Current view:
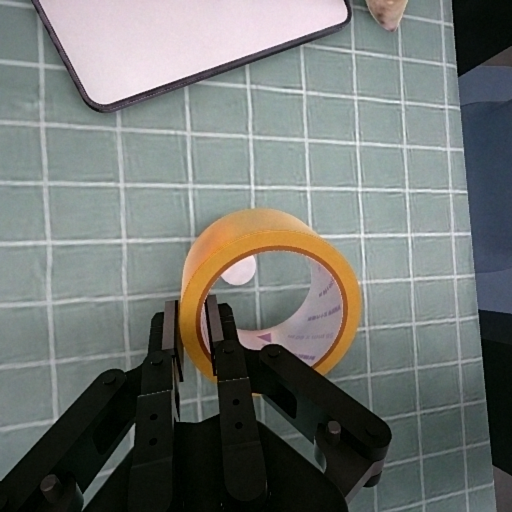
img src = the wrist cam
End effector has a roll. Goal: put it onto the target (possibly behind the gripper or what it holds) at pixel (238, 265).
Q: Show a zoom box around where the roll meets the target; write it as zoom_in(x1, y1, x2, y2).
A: zoom_in(140, 190, 360, 410)
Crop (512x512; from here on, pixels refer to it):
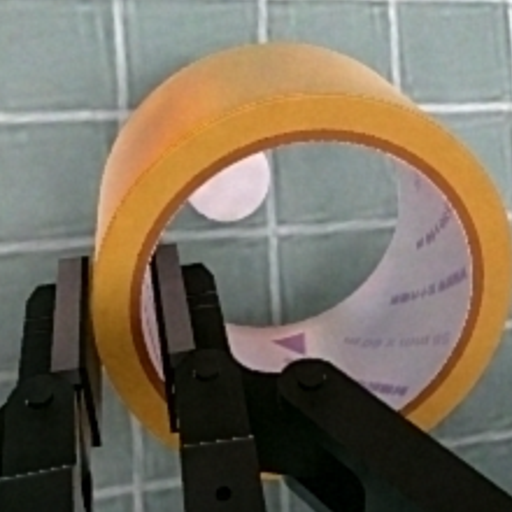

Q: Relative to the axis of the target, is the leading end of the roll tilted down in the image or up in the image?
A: up

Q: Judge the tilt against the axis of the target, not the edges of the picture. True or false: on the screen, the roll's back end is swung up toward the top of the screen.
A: False

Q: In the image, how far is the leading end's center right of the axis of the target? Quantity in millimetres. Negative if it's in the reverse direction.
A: +4.0

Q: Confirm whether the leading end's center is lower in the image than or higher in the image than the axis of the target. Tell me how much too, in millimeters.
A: 9.3 mm lower

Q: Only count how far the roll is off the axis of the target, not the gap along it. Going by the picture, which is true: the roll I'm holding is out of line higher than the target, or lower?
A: lower

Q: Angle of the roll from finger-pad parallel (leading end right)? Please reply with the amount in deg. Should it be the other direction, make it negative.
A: +0.9

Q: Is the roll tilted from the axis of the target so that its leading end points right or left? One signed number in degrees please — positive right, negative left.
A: +7.1

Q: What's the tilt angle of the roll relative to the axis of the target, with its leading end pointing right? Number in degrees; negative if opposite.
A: +7.1
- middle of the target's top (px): (228, 175)
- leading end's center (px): (272, 209)
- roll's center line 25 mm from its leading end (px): (288, 246)
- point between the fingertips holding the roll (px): (124, 302)
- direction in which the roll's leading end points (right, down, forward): [-0.16, -0.31, 0.94]
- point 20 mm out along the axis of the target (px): (245, 175)

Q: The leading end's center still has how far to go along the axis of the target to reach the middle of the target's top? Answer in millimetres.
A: Hard to tell when looking along the axis: roughly 17 to 45 mm. A side view would help.
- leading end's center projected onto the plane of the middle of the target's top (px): (240, 205)
